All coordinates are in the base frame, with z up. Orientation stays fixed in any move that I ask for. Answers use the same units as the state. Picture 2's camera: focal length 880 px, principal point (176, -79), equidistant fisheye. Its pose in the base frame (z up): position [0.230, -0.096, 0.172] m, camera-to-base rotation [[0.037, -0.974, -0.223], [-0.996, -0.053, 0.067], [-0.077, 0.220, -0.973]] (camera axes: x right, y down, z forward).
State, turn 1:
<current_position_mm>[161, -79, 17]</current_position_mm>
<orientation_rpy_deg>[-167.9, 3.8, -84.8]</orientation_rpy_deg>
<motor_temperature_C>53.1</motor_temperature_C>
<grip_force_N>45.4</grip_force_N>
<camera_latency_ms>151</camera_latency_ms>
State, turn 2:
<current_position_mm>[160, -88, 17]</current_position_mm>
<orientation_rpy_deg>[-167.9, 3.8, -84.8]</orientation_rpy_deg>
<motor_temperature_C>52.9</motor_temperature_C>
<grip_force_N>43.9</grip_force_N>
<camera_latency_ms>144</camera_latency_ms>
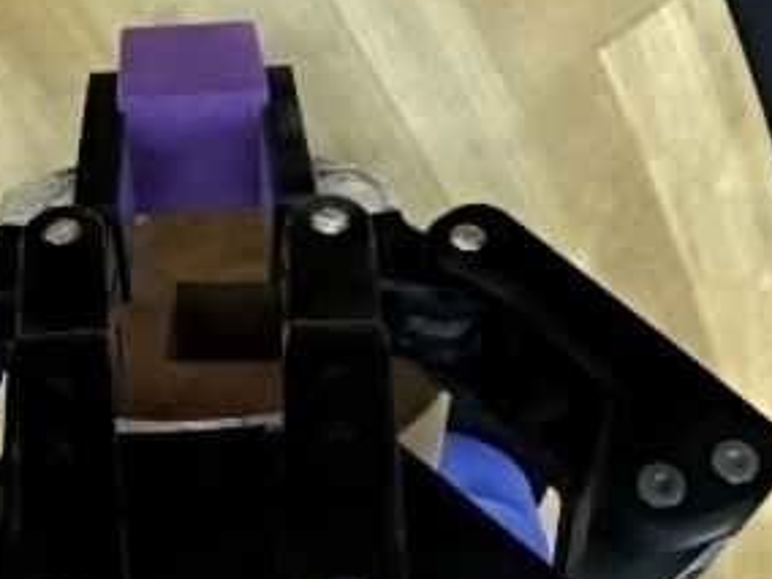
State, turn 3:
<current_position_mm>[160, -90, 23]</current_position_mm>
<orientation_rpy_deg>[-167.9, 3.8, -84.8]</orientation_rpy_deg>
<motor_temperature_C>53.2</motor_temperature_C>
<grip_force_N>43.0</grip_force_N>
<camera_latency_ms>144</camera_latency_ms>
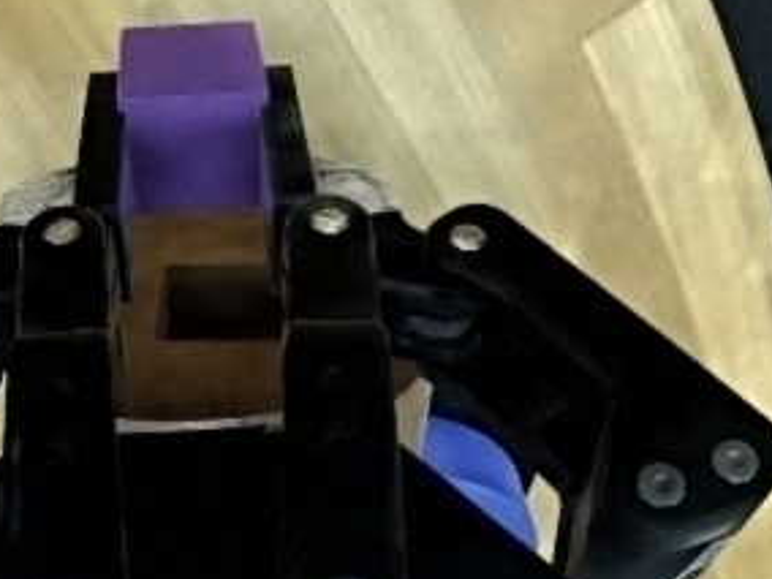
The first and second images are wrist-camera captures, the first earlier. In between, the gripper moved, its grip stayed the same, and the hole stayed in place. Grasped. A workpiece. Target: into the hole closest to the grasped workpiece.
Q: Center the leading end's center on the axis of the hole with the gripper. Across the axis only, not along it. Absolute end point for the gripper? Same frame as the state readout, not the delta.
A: [160, -94, 19]
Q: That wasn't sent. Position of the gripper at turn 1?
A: [161, -79, 17]
